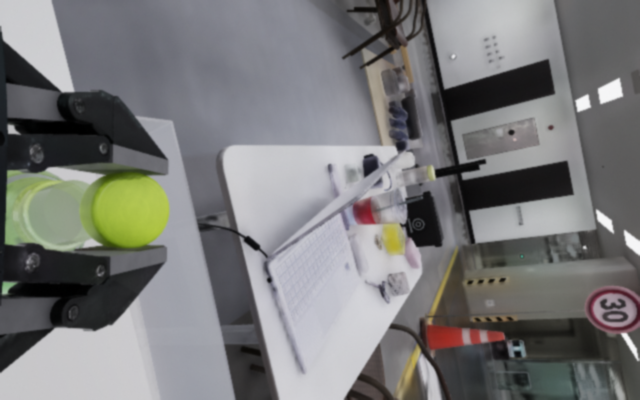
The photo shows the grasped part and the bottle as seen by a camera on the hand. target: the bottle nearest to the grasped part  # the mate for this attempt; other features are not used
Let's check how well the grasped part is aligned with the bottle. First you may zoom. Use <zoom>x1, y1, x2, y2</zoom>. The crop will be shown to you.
<zoom>0, 130, 200, 330</zoom>
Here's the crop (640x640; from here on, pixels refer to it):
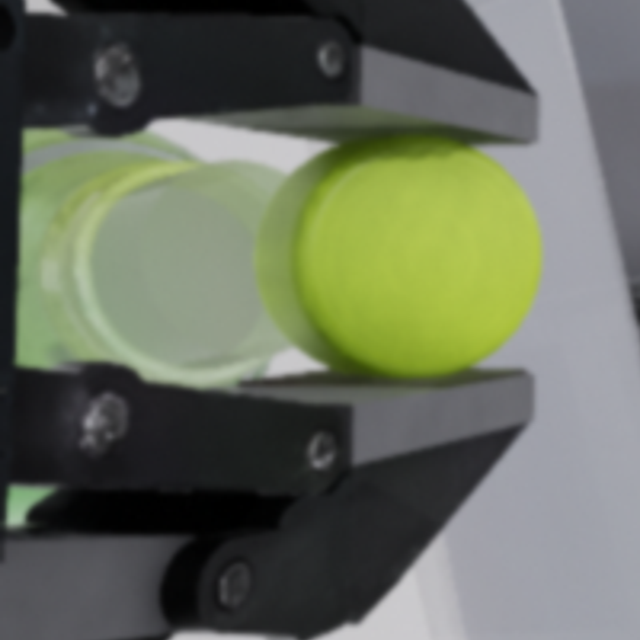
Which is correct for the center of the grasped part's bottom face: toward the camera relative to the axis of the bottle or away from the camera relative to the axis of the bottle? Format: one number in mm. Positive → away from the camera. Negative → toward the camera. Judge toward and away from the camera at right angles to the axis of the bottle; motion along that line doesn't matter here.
4.7
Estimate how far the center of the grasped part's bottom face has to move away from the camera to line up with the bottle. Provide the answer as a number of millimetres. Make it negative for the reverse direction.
-4.7
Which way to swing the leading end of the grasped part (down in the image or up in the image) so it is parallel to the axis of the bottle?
Down
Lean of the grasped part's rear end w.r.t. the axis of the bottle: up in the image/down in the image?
Down
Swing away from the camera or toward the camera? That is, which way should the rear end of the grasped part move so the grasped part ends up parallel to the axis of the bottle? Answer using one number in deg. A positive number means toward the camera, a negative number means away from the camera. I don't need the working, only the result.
-16
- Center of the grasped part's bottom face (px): x=388, y=257
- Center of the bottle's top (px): x=249, y=258
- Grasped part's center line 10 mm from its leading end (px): x=422, y=256
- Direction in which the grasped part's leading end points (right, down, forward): [-0.76, 0.02, 0.65]
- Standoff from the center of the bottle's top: 19.0 mm
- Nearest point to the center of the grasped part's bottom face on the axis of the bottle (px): x=344, y=233
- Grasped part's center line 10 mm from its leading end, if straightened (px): x=442, y=243
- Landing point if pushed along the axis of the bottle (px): x=293, y=280
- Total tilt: 17 degrees
